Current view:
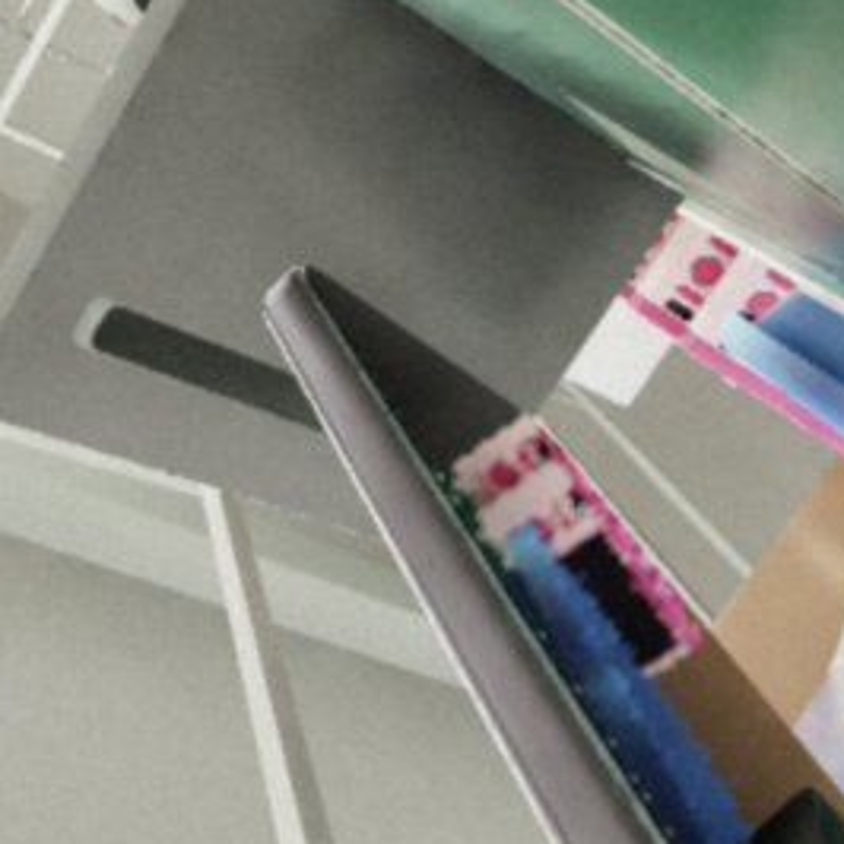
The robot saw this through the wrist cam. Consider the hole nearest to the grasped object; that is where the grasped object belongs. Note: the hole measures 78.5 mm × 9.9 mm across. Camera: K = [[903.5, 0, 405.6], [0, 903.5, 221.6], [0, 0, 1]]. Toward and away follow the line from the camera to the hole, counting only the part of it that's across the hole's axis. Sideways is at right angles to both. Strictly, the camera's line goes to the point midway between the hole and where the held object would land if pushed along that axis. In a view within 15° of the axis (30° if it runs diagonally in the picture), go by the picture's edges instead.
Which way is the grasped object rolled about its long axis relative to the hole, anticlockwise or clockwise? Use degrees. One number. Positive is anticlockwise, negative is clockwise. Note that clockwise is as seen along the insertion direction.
-11
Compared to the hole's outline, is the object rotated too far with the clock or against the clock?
with
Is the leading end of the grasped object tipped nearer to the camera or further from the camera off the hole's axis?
nearer
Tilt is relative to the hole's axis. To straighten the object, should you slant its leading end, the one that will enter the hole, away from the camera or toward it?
away
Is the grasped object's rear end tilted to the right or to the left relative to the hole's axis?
right
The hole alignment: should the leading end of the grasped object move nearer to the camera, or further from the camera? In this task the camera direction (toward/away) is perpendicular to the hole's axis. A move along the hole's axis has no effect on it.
further
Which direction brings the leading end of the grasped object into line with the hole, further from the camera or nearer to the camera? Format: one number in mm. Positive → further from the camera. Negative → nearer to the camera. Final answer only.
+12.4
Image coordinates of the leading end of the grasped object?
(415, 363)
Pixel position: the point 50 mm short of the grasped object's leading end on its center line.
(582, 598)
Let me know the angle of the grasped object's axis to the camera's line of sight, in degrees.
49°
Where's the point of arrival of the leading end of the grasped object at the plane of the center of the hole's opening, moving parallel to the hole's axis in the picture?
(362, 287)
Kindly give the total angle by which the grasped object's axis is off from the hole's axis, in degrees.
12°
